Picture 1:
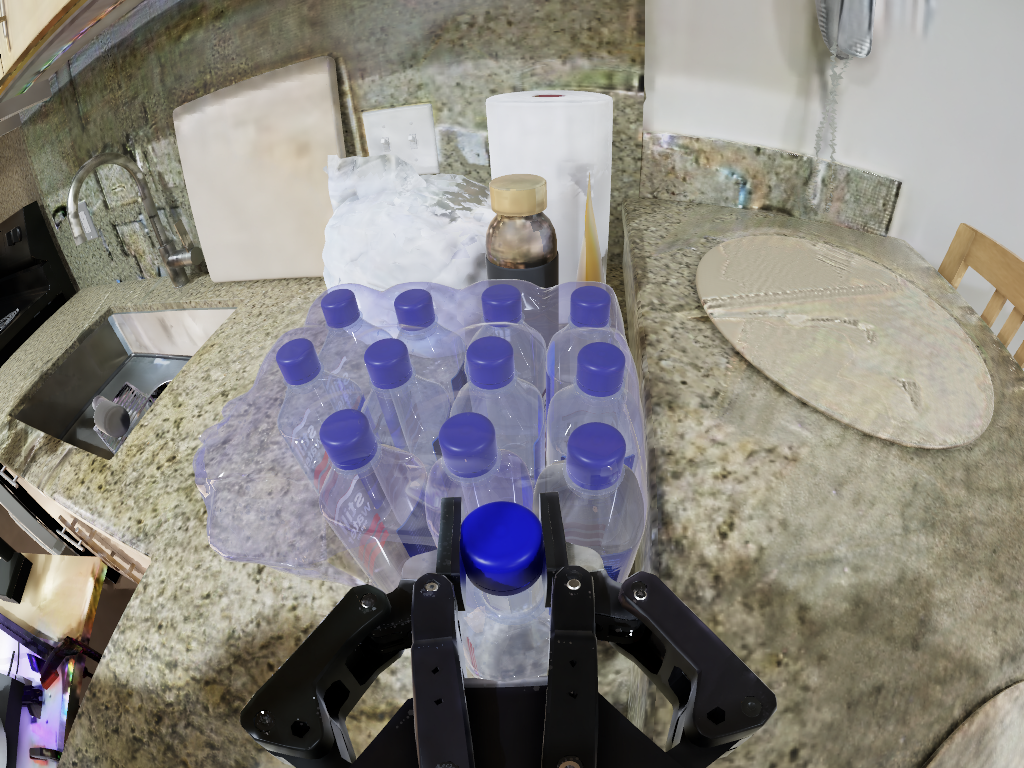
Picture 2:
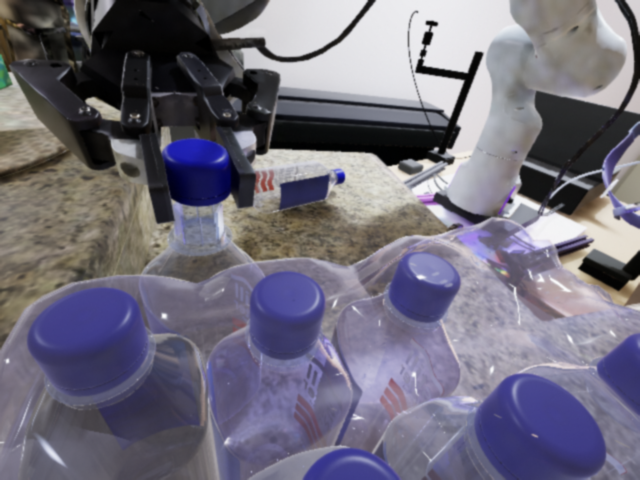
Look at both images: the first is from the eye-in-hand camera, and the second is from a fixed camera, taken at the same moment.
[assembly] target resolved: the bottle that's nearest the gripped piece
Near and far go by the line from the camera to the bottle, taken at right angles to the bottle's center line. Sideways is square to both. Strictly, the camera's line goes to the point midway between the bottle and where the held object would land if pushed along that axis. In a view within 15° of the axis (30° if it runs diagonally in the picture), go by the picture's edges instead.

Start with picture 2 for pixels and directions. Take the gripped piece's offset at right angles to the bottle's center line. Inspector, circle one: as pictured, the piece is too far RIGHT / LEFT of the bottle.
Right
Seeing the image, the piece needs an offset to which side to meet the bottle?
The left
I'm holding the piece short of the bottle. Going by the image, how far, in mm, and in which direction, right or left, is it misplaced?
1.7 mm, right
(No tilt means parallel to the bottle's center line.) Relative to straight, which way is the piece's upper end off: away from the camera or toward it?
Its upper end is off toward the camera.
